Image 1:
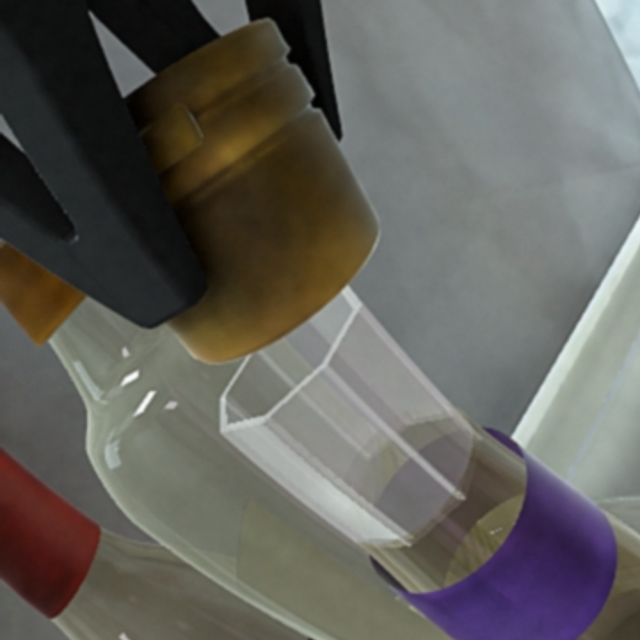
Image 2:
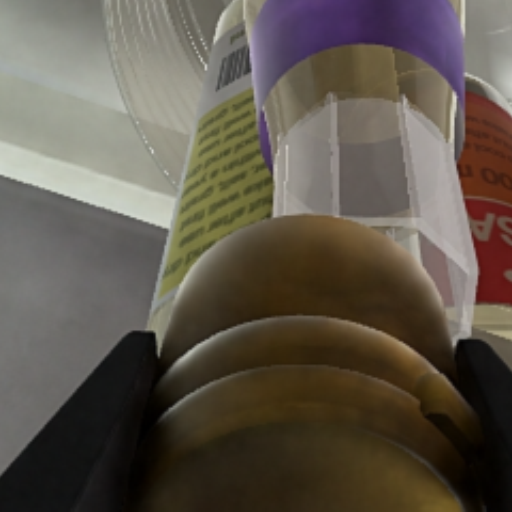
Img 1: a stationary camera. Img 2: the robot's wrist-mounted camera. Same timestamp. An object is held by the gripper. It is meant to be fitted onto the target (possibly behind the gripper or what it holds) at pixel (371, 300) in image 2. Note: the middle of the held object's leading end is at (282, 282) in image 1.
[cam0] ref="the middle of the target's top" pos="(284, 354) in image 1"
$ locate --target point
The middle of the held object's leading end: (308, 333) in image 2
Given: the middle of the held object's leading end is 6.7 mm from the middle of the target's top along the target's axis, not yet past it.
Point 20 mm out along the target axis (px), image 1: (189, 245)
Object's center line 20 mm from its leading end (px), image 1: (207, 165)
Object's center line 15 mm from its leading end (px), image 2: (305, 421)
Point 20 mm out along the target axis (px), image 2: (378, 429)
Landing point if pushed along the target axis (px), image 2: (309, 295)
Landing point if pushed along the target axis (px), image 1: (310, 315)
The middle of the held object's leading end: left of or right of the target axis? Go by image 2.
Left
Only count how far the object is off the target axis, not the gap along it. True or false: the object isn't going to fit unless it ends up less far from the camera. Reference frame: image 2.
False
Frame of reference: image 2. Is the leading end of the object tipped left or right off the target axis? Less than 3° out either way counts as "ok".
ok
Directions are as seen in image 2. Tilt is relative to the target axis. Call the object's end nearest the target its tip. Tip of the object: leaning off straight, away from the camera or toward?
Away
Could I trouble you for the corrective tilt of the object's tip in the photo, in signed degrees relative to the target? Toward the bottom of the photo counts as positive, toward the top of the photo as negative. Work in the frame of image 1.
-5.1°
